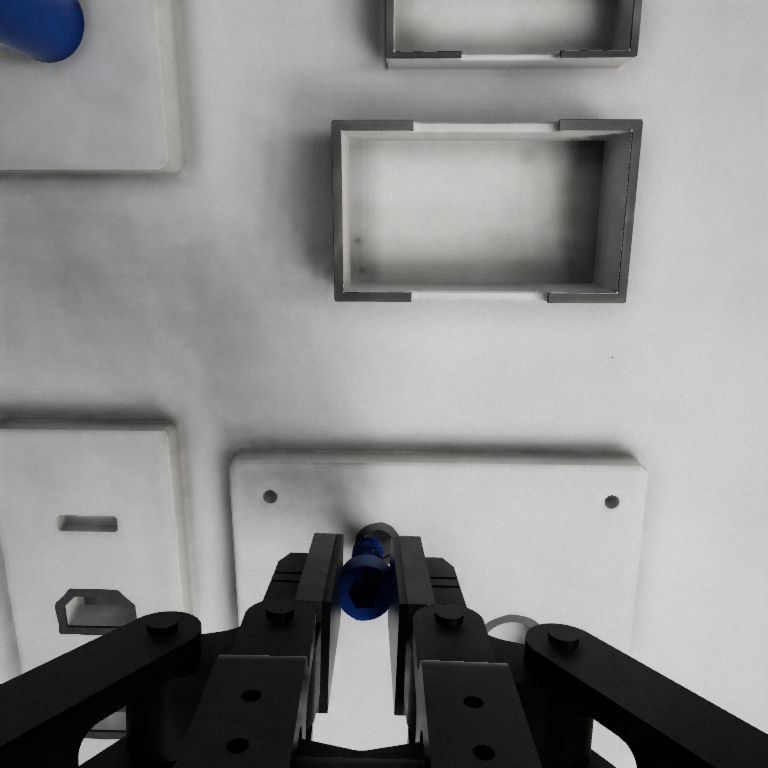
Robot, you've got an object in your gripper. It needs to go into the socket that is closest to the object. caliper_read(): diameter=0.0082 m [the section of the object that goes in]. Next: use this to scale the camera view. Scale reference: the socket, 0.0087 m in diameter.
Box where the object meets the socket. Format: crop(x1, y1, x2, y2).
crop(320, 500, 460, 640)
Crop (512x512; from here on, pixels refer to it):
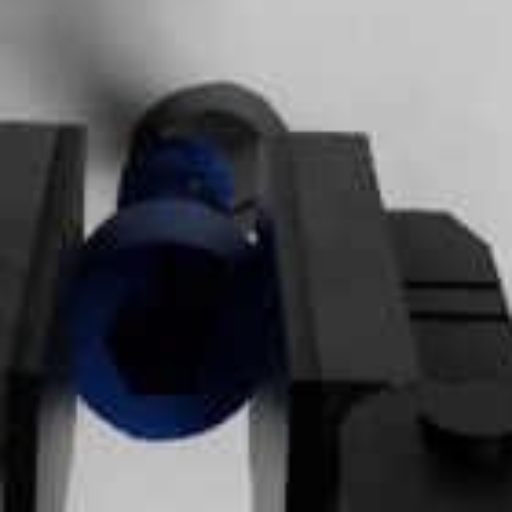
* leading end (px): (176, 187)
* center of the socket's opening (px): (212, 163)
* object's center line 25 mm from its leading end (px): (165, 323)
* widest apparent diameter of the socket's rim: 119 px
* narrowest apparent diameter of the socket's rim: 106 px
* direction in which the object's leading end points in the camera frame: [0.00, -0.09, 1.00]
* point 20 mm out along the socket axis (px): (200, 312)
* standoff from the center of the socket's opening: 3.4 mm
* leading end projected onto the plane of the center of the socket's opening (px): (178, 165)
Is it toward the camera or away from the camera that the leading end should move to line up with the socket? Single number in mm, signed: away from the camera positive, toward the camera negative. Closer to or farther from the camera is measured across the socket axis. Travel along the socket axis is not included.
-0.4
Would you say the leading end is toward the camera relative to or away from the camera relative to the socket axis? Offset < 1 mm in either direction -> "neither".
neither
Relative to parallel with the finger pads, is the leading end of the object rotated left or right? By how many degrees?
right, 1°
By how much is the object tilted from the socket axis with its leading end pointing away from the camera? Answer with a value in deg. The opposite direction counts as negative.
10
